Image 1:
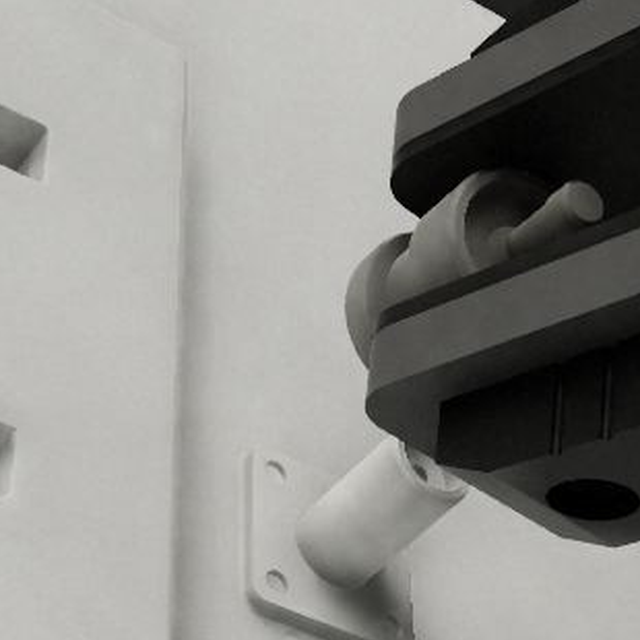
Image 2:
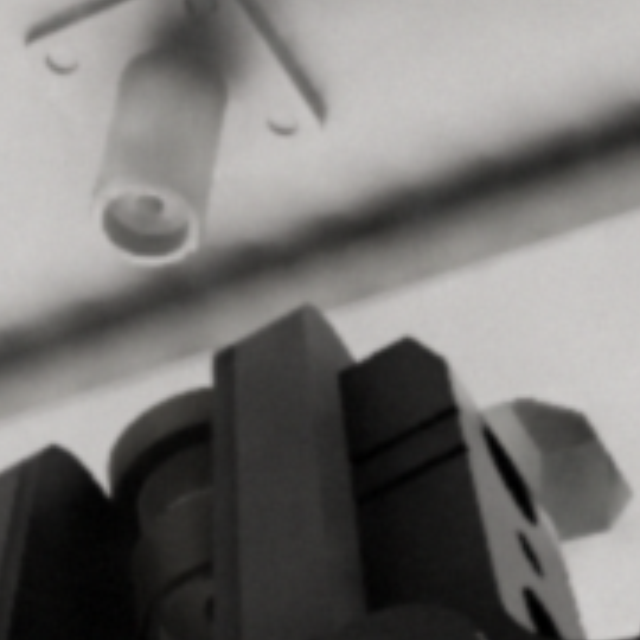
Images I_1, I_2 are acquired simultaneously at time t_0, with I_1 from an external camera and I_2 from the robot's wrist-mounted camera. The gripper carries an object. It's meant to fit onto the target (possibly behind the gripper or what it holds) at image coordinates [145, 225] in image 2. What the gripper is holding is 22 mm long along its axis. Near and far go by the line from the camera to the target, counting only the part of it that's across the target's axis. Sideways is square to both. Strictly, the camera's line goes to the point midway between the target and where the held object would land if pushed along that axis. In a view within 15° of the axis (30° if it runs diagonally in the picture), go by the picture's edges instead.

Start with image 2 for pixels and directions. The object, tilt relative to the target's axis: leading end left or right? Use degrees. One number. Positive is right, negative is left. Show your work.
Leading end at [212, 457]
10 mm back along its center line: [234, 566]
If it were straight, that would be at [194, 571]
The difference has a component of 38.4 px right
At about 15.16 px/mm, that's 38.4 / 15.16 = 2.5 mm
Its tail end leans asin(2.5 / 10) = 14° that way, so its leading end points left
Answer: -14
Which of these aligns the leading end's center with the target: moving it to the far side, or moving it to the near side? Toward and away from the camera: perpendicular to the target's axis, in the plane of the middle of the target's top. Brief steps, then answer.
Image 2: leading end at [212, 457], target at [145, 225]
Image 1: leading end at [423, 330], target at [434, 460]
Let g be the gap along the axis, d the offset away from image 2's camera, and s the offset to the right in image 2
s ≈ 7.5 mm
In image 2 it looks 14.7 mm out along the axis: 0.68 g + 0.73 d - 0.03 s = 14.7
In image 1 it looks -8.3 mm across the axis (down is positive): -1.0 d - 0.01 s = -8.3
Solving: g = 13.1 mm, d = 8.2 mm
Answer: near side
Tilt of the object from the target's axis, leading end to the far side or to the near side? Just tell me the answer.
far side
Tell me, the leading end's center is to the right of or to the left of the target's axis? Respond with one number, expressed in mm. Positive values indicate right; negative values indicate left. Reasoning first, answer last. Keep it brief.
Leading end at [212, 457], target at [145, 225]
Gap along the axis ≈ 13.2 mm
Pushed straight on, it lands at [233, 324]
Its miss has a component of 104.0 px right
Scale that way ≈ 13.8 px/mm
Offset = 104.0 / 13.8 = 7.5 mm
Answer: +7.5
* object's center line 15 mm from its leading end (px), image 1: [528, 246]
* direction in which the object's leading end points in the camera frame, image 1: [-0.44, 0.38, 0.81]
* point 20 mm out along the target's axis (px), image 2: [101, 435]
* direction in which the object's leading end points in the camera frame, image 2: [-0.14, -0.71, 0.69]
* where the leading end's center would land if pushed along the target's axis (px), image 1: [328, 420]
